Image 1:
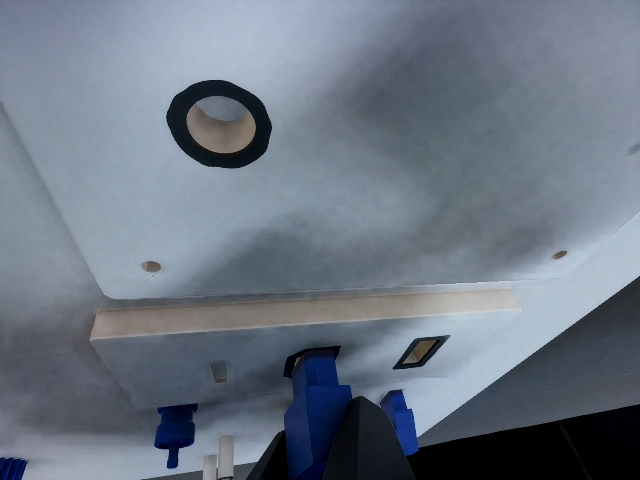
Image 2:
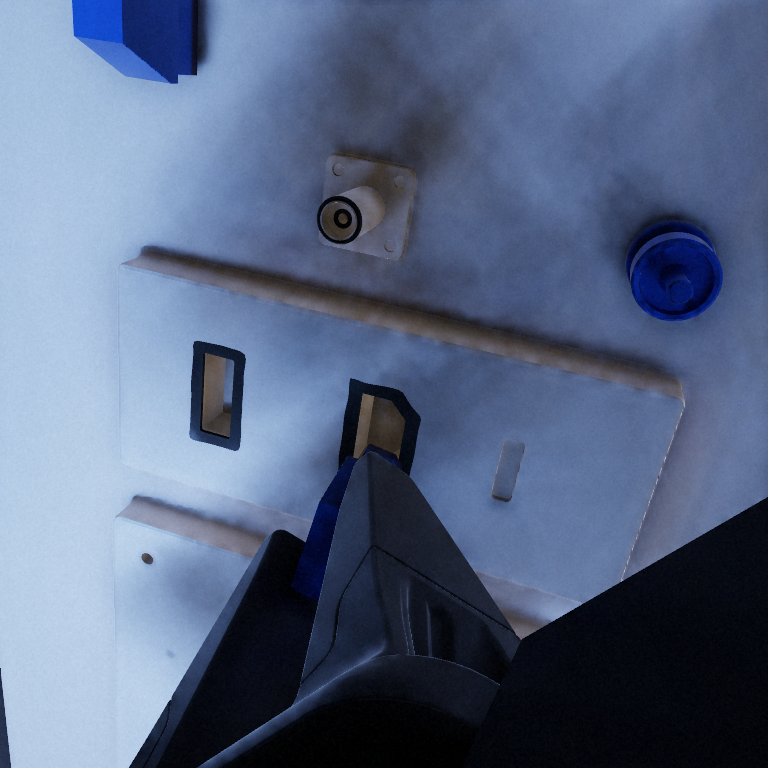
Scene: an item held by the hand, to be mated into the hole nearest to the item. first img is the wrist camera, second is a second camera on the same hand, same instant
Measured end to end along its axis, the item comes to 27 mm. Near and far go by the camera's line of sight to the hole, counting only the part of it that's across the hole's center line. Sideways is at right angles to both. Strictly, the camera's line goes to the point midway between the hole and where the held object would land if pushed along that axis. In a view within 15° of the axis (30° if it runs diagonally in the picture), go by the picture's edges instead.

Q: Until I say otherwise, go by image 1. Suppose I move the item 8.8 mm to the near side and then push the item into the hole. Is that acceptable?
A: No. That move goes the wrong way. Shift the item 8.8 mm to the far side. Then guide it straight in.
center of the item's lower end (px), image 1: [310, 363]
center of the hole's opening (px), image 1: [310, 364]
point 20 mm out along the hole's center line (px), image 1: [320, 435]
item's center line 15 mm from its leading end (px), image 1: [317, 419]
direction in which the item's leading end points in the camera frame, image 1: [-0.14, -0.73, 0.67]
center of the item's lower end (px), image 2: [375, 482]
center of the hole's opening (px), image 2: [378, 438]
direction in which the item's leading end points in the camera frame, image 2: [0.26, -0.38, 0.89]
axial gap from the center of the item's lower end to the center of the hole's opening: 3.0 mm
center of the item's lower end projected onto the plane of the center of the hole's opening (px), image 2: [379, 475]
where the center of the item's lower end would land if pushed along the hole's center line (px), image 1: [309, 353]
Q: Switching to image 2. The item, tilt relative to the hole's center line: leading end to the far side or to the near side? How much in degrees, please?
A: 0°
